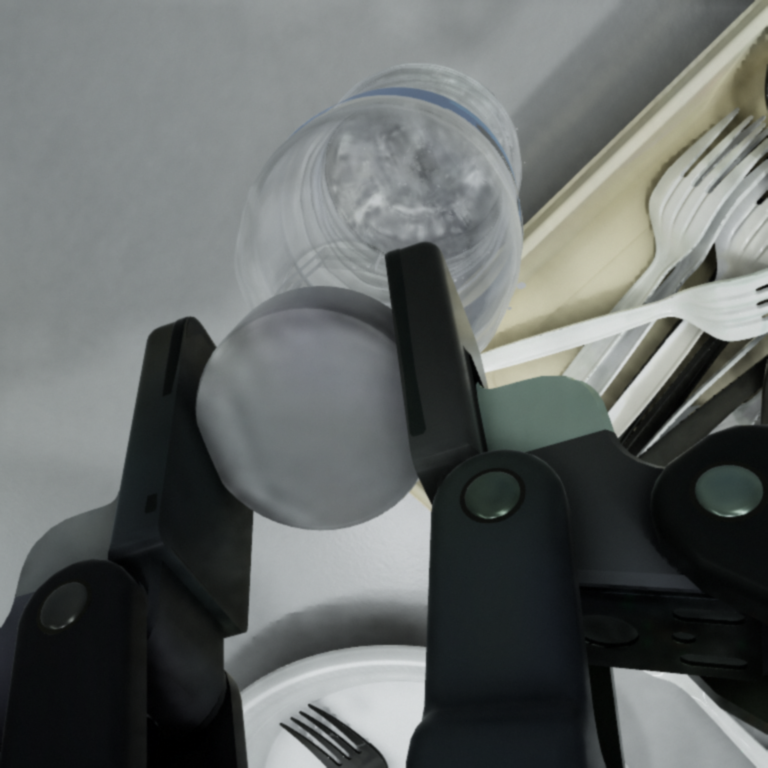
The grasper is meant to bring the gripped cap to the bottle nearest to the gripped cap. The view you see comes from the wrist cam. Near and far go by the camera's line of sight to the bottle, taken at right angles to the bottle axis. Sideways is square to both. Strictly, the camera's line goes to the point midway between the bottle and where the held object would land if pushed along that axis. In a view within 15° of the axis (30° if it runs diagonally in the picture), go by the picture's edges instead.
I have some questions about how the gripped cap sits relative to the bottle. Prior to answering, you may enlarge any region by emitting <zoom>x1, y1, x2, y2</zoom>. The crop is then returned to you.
<zoom>130, 220, 550, 640</zoom>
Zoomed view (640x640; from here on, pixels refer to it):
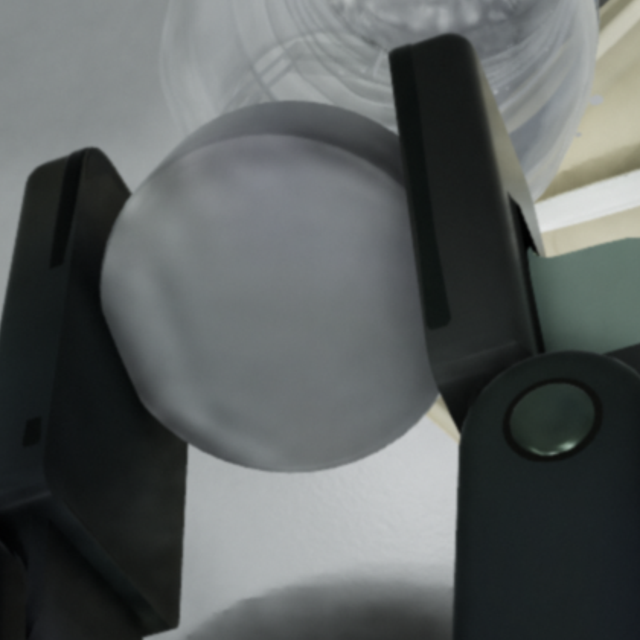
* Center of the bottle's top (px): [323, 167]
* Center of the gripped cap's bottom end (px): [300, 262]
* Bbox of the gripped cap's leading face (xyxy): [135, 97, 468, 414]
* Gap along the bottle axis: 24.9 mm
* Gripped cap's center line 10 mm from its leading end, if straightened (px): [279, 310]
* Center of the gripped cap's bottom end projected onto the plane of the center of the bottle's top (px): [340, 171]
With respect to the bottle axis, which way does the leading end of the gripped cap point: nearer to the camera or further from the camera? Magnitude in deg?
Further, 4°
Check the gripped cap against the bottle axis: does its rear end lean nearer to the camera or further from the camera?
Nearer
